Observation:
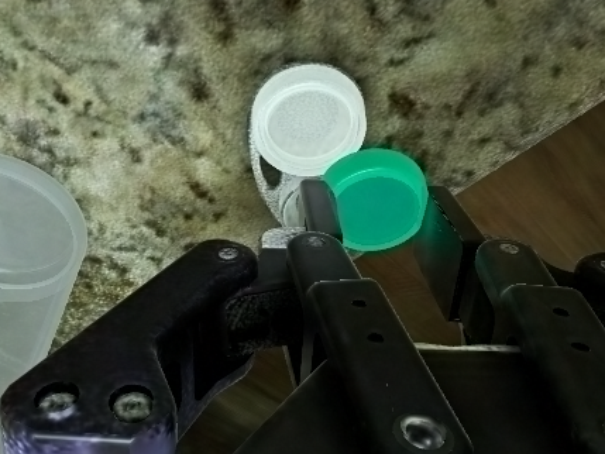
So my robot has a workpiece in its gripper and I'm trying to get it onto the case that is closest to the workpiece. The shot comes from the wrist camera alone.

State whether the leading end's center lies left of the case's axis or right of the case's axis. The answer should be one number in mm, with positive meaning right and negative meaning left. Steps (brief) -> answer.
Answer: Leading end at (370, 193), case at (324, 214)
Gap along the axis ≈ 4.6 mm
Pushed straight on, it lands at (368, 184)
Its miss has a component of 48.0 px right
Scale that way ≈ 3.38 px/mm
Offset = 48.0 / 3.38 = 14.2 mm
So: +14.2

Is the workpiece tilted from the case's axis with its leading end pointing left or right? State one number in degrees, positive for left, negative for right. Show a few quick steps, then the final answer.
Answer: Leading end at (370, 193)
10 mm back along its center line: (375, 215)
If it were straight, that would be at (375, 215)
The difference has a component of 0.1 px right
At about 3.72 px/mm, that's 0.1 / 3.72 = 0.0 mm
Its rear end leans asin(0.0 / 10) = 0° that way
So: 0

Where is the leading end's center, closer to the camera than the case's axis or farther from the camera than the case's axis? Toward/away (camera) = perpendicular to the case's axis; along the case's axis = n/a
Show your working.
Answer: Leading end at (370, 193), case at (324, 214)
Gap along the axis ≈ 4.6 mm
Pushed straight on, it lands at (368, 184)
Its miss has a component of 23.0 px closer to the camera
Scale that way ≈ 2.6 px/mm
Offset = 23.0 / 2.6 = 8.8 mm
So: Closer

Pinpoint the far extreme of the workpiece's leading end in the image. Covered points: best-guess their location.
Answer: (375, 233)

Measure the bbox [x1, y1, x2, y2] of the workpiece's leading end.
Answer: [316, 147, 425, 234]

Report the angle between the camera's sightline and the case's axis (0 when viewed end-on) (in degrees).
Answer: 40°

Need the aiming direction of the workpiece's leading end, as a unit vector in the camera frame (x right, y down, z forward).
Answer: [0.00, -0.62, 0.79]

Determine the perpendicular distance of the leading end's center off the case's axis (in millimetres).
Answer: 16.7 mm
